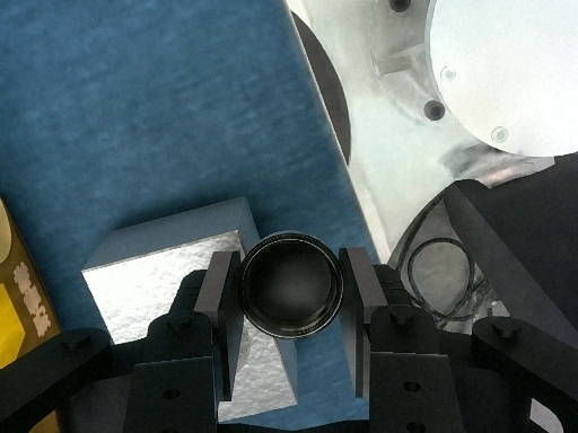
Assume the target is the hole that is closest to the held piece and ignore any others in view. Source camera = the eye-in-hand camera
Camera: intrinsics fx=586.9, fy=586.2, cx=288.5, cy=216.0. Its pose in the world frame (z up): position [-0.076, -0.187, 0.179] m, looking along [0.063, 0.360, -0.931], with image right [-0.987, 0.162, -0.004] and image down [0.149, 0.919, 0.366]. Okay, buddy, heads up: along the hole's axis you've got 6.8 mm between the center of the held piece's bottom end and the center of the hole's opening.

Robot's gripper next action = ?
Swing the held piece's back end 2 deg right and 16 deg to the far side, pivoting on its leading end. Shift the held piece 2.2 cm left and 2.9 cm to the far side. Then guide it straight in.
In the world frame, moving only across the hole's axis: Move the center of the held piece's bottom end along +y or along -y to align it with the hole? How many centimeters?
2.1 cm +y
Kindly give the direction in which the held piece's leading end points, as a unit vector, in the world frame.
[0.05, 0.27, -0.96]
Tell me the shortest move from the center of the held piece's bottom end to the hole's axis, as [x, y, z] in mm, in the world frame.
[30.0, 21.3, 0.0]
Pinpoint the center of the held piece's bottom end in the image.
(290,278)
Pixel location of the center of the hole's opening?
(203,344)
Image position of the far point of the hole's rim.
(198,383)
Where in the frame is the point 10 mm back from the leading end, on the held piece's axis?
(290,285)
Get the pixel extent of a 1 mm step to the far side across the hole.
2.8
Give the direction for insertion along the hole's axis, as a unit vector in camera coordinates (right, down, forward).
[0.00, -0.37, 0.93]
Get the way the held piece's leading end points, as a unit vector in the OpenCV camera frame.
[0.00, -0.09, 1.00]
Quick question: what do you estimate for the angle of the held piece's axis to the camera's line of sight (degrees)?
11
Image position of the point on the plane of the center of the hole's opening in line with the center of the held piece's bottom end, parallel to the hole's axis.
(290,267)
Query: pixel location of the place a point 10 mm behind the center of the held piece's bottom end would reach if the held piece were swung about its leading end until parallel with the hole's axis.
(290,296)
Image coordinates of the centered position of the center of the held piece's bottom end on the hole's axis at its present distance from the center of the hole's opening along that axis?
(200,358)
